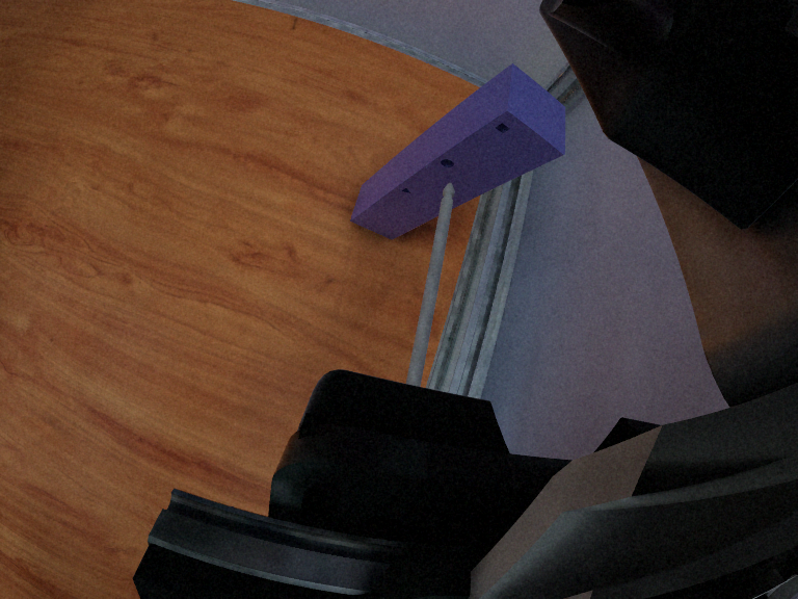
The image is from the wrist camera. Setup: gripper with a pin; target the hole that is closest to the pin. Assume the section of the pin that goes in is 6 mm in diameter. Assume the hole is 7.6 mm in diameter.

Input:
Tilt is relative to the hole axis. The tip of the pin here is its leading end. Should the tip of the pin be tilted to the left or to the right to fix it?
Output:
The tip should be tilted to the right.
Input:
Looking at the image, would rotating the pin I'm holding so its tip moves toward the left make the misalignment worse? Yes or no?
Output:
Yes
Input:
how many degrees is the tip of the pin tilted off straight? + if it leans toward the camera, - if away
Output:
-9°
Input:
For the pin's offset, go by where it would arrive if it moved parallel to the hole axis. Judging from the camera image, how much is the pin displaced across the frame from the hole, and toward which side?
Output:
3.9 mm toward the right
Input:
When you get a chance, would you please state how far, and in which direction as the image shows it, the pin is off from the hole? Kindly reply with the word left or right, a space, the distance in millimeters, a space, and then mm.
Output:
right 3.9 mm
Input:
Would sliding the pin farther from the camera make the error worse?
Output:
No
